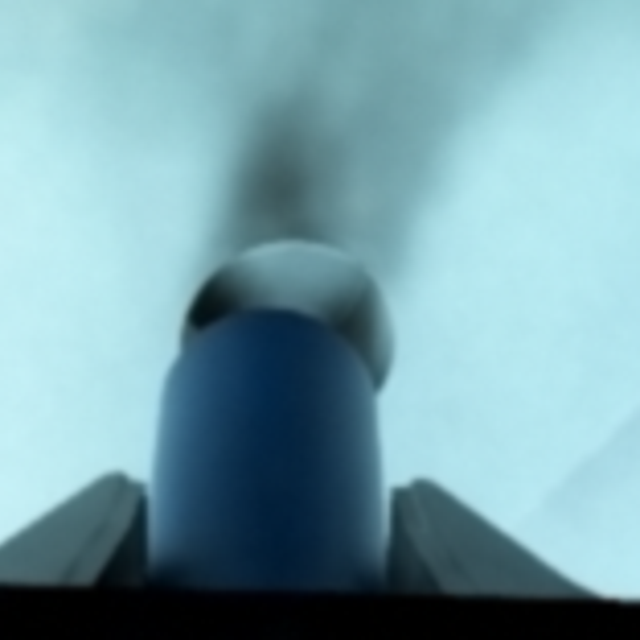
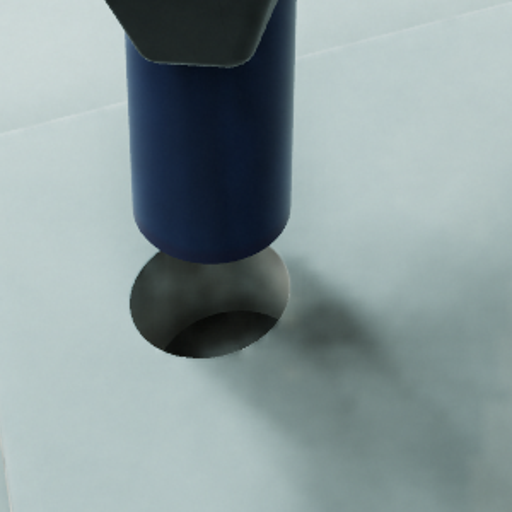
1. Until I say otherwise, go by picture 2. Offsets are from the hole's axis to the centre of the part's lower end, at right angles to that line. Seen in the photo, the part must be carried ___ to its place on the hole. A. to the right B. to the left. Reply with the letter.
B
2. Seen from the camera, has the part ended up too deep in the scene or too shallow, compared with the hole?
Too deep
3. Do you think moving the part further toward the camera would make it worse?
No
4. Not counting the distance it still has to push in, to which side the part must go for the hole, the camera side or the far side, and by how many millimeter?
To the camera side, 1 mm.
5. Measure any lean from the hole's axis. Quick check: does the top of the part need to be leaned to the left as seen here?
Yes.
